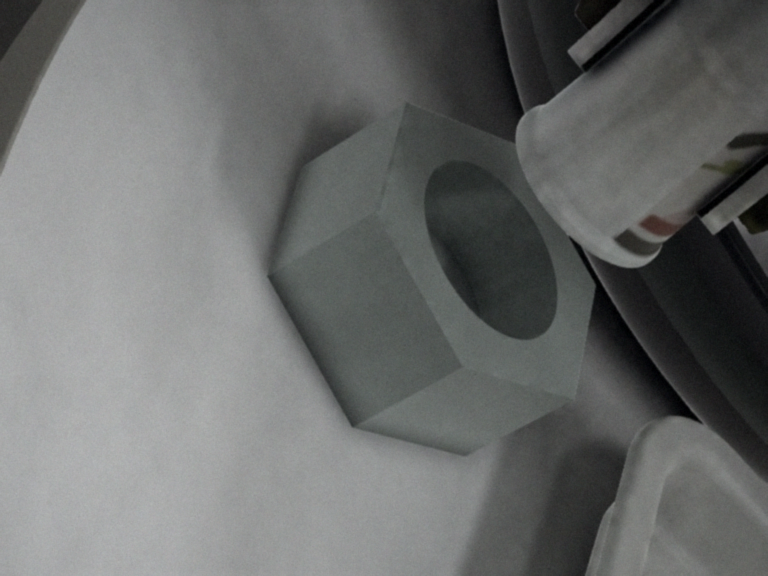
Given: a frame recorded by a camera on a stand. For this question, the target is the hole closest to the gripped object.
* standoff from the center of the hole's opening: 27 mm
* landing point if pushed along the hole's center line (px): x=497, y=240
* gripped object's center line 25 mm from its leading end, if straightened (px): x=669, y=141
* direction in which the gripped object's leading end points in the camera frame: [-0.65, 0.56, 0.51]
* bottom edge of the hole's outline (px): x=541, y=335
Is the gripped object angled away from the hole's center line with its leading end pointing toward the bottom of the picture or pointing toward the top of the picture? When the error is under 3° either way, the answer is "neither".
down
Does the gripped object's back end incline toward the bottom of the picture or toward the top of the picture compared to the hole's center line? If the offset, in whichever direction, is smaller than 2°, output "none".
up
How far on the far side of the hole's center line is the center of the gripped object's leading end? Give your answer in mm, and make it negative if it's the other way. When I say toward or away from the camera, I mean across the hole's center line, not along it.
4
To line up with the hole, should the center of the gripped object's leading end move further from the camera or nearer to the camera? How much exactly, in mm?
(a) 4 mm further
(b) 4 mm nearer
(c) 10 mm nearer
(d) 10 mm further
b
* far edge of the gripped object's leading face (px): x=621, y=170
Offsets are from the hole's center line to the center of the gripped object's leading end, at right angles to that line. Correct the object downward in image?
Yes
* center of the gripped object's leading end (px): x=584, y=190
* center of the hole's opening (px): x=492, y=249
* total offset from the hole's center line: 4 mm
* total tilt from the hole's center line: 9°
